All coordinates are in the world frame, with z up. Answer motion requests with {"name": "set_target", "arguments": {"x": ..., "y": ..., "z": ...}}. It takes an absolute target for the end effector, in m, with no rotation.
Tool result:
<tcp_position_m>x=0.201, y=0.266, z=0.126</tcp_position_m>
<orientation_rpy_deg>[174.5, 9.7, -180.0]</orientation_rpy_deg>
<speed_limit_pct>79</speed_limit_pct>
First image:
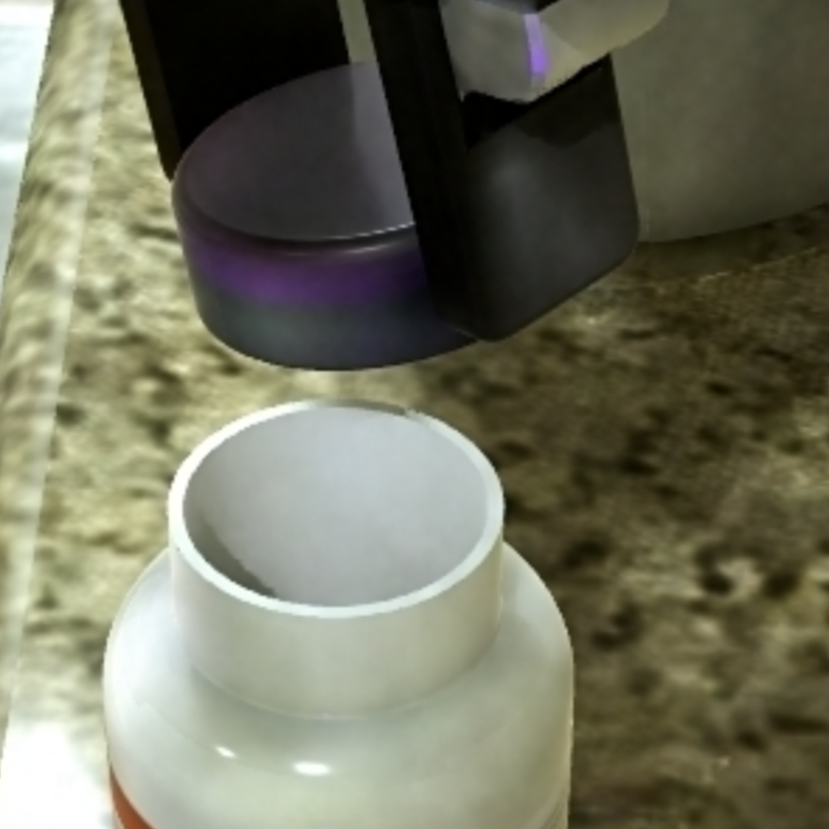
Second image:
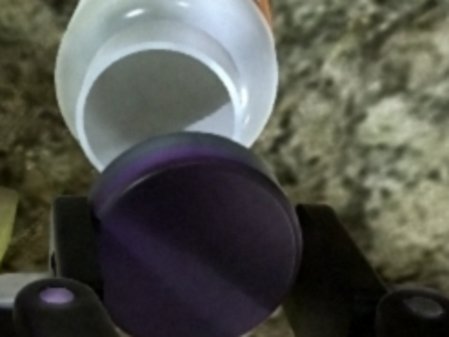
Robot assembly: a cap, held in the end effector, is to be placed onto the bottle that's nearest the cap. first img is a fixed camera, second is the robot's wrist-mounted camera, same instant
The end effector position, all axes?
x=0.201, y=0.266, z=0.126
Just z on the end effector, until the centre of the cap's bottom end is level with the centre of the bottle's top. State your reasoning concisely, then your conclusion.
Now at x=0.201, y=0.266, z=0.126
Move by x=0.000, y=0.000, z=-0.020
x: 0.201 + 0.000 = 0.201
y: 0.266 + 0.000 = 0.266
z: 0.126 - 0.020 = 0.106
Answer: {"name": "set_target", "arguments": {"x": 0.201, "y": 0.266, "z": 0.106}}
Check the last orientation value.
[174.5, 9.7, -180.0]
